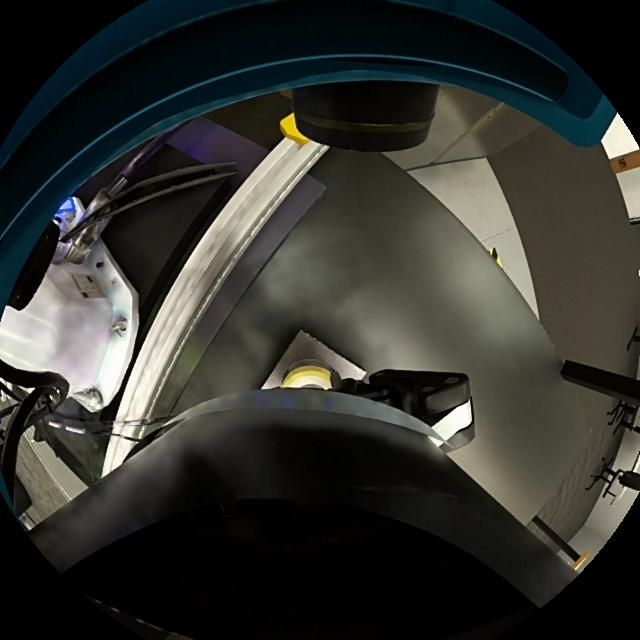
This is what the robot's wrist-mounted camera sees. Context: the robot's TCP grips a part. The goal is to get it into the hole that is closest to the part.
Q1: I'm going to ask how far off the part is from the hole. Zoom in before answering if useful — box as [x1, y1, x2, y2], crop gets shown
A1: [260, 340, 360, 440]
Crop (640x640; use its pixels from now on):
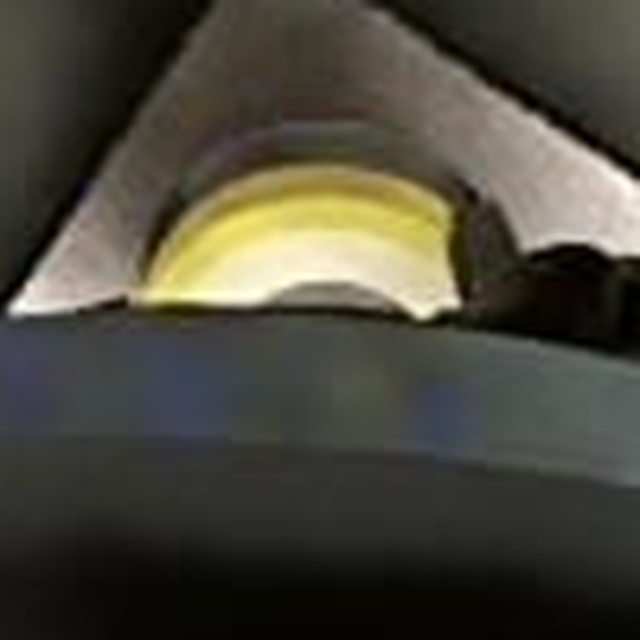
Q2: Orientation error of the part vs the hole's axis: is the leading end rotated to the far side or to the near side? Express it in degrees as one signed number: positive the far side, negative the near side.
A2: +2
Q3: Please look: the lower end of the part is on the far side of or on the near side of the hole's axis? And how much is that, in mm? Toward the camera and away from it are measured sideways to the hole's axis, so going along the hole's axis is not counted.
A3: 0.2 mm to the far side
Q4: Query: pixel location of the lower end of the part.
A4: (329, 326)
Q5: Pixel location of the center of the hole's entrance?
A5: (324, 281)
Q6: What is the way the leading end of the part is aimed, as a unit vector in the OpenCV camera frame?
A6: [-0.01, -0.07, 1.00]
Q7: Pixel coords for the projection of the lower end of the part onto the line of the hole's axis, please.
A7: (332, 324)
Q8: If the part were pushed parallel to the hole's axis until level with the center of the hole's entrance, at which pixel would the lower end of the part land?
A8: (322, 282)
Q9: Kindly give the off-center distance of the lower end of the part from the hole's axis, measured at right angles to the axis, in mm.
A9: 0.4
